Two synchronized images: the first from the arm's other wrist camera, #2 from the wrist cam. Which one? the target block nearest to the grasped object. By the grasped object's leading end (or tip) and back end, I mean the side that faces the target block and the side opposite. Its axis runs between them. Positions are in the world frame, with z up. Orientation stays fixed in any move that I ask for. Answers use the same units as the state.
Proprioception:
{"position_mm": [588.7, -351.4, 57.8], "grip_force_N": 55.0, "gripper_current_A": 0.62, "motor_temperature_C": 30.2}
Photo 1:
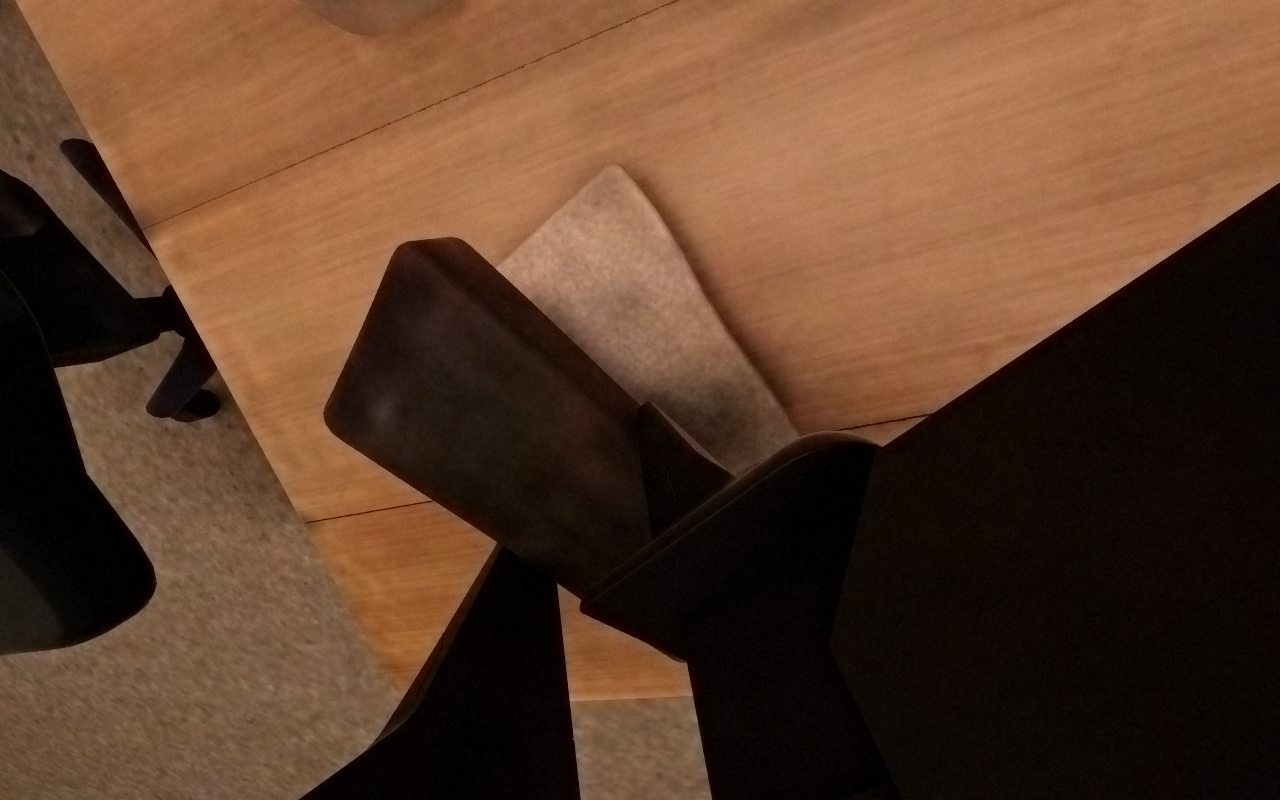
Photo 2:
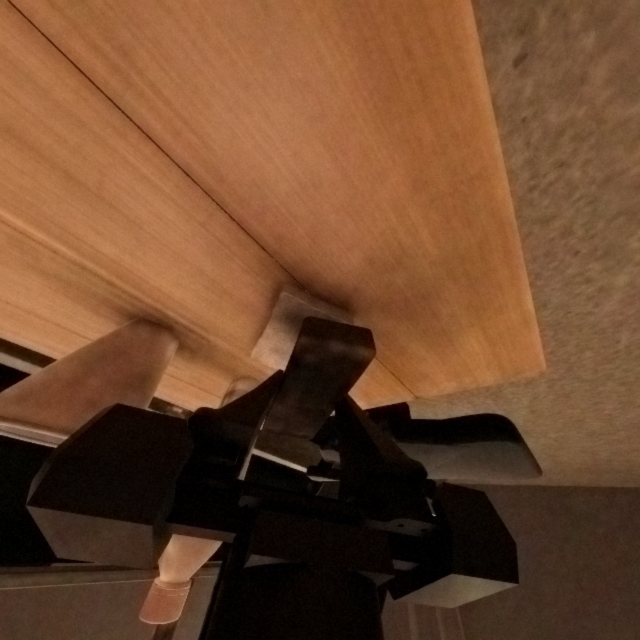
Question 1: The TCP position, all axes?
[588.7, -351.4, 57.8]
